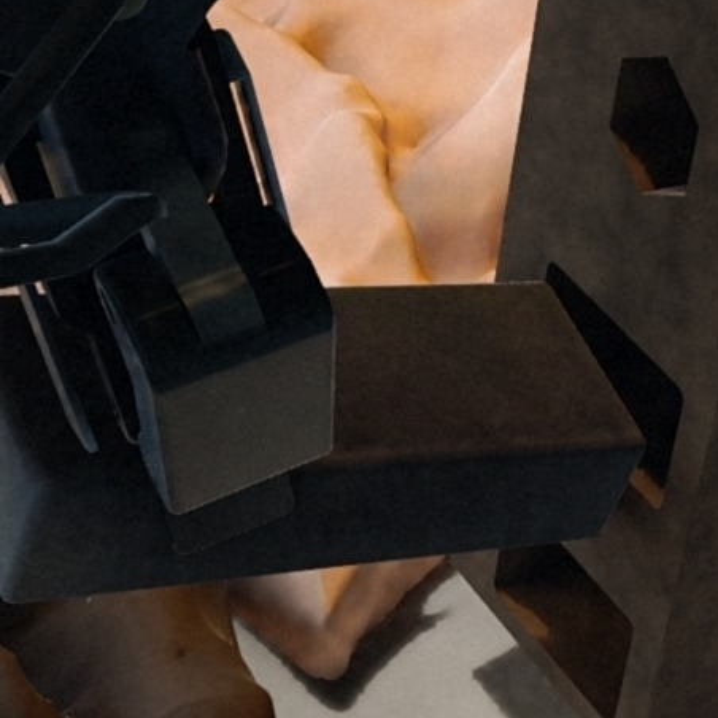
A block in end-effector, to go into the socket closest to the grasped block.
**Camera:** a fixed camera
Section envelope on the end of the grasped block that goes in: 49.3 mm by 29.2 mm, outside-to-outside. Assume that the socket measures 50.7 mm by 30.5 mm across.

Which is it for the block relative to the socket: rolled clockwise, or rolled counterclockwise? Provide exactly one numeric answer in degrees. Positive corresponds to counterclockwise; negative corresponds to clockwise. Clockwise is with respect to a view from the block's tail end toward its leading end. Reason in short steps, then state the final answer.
Across its leading end, its midline runs from x=526, y=328 to x=627, y=493
Matched to the socket, that would run from x=520, y=343 to x=634, y=478
So it's rolled about 10° clockwise
Answer: -10
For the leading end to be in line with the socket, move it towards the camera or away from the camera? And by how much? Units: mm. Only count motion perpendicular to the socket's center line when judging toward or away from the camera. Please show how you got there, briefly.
Leading end at x=575, y=408, socket at x=603, y=383
Gap along the axis ≈ 4.0 mm
Pushed straight in, it lands at x=591, y=404
Its miss has a component of 16.8 px away from the camera
Scale that way ≈ 2.49 px/mm
Offset = 16.8 / 2.49 = 6.7 mm
Answer: Towards, 6.7 mm
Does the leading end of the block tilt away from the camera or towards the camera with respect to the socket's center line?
Away
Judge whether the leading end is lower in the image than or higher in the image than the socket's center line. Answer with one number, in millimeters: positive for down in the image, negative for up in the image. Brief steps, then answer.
Leading end at x=575, y=408, socket at x=603, y=383
Gap along the axis ≈ 4.0 mm
Pushed straight in, it lands at x=591, y=404
Its miss has a component of 17.6 px down in the image
Scale that way ≈ 4.84 px/mm
Offset = 17.6 / 4.84 = 3.6 mm
Answer: +3.6
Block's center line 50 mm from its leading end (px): x=361, y=423
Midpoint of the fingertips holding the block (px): x=184, y=430
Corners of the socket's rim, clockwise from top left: x=549, y=256, x=685, y=393, x=659, y=513, x=529, y=373
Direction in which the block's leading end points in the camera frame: [0.77, -0.05, 0.64]
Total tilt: 10°
